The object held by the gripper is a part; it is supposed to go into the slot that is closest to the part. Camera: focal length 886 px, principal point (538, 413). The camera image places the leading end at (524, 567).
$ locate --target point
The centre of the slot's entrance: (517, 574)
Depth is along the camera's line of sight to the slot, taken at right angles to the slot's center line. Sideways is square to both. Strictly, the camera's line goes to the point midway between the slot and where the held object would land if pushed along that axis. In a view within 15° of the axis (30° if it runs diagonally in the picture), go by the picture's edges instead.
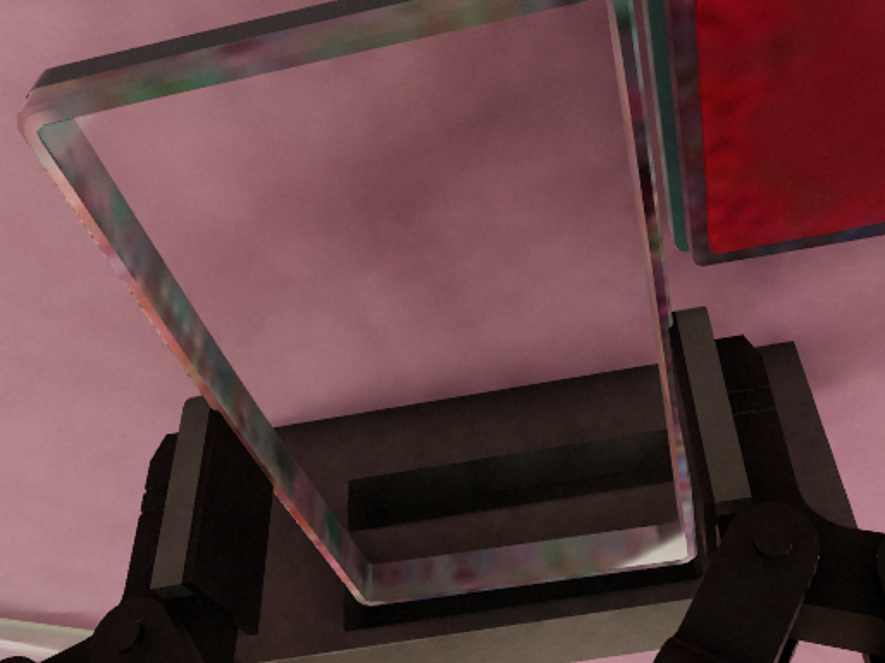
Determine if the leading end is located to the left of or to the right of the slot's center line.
right
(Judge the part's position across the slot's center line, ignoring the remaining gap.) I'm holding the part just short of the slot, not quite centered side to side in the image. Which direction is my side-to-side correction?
Leftward.
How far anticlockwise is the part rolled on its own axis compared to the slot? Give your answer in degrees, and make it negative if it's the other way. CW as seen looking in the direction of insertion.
-1
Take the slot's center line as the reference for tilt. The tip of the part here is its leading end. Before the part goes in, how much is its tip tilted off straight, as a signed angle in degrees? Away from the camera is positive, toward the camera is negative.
-5°
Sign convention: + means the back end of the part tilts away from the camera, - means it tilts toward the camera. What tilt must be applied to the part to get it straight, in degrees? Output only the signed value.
-5
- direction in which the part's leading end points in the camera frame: [0.16, 0.64, 0.75]
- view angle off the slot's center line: 27°
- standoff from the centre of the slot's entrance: 2.7 mm
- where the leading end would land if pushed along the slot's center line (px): (526, 572)
